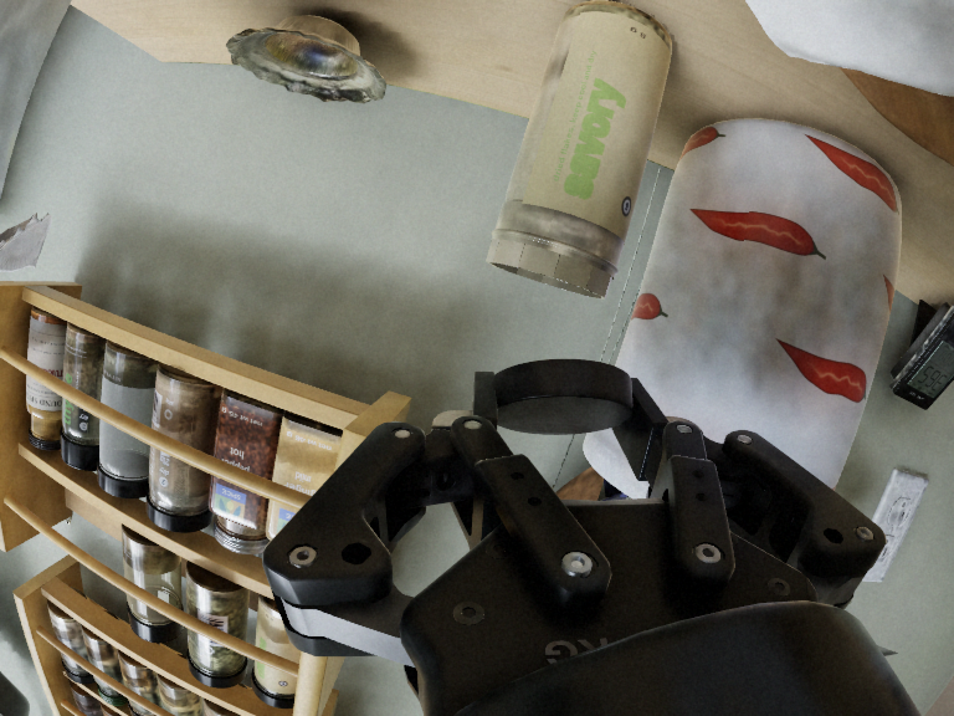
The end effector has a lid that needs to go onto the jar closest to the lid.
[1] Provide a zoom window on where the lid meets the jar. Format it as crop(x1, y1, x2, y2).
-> crop(480, 190, 790, 500)
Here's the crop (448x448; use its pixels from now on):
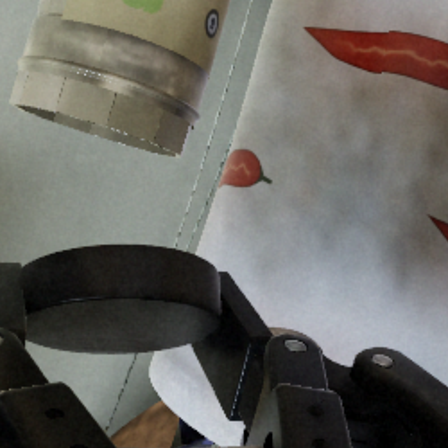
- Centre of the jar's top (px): (96, 130)
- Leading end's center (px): (116, 283)
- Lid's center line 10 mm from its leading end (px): (116, 323)
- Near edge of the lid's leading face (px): (115, 243)
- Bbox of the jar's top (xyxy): [10, 102, 182, 158]
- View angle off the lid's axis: 71 deg
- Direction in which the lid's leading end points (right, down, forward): [0.04, -0.92, 0.39]
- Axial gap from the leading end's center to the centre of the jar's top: 0.0336 m
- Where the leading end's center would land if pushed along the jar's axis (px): (158, 150)
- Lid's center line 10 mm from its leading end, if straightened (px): (103, 322)
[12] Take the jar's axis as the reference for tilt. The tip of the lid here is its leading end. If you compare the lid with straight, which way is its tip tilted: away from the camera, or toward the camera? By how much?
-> Away from the camera, 29 degrees
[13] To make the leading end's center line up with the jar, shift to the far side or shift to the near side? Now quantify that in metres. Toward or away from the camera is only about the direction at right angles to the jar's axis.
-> Unclear from this view: probably between 0.0070 m to the near side and 0.0150 m to the far side. I'd look again from closer, or from another side.
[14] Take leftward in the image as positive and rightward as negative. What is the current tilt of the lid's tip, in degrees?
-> 17°
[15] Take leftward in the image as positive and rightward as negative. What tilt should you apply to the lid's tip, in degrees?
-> -17°
